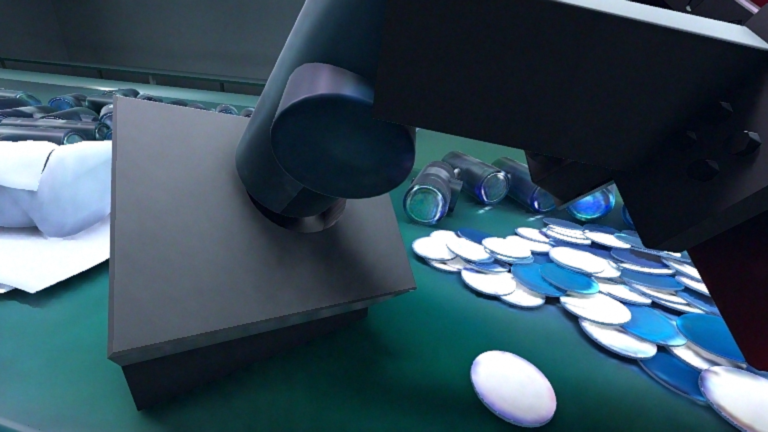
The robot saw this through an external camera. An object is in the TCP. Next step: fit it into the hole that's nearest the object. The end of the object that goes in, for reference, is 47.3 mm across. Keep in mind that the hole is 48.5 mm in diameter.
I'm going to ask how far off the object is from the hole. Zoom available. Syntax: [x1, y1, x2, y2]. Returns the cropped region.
[170, 20, 420, 270]
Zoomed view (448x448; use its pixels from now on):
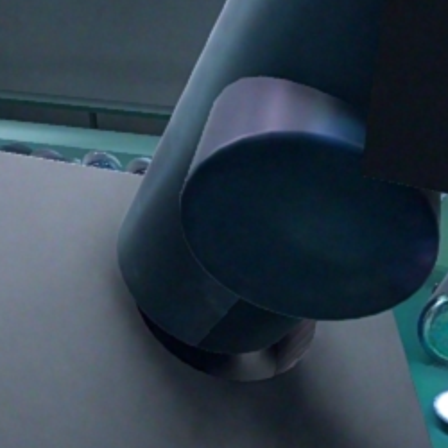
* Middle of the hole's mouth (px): (232, 293)
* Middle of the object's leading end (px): (215, 270)
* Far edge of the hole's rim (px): (270, 236)
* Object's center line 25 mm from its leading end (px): (259, 214)
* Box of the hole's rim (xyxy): [132, 214, 316, 380]
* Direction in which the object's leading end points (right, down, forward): [-0.60, 0.39, 0.70]
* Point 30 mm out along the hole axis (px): (280, 228)
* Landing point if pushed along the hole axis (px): (211, 276)
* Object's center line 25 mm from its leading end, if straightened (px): (253, 212)

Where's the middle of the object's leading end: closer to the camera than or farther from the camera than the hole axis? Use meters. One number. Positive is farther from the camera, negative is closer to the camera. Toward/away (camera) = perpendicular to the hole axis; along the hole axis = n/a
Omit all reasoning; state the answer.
0.001

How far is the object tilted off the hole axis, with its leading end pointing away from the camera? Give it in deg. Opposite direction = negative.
-1
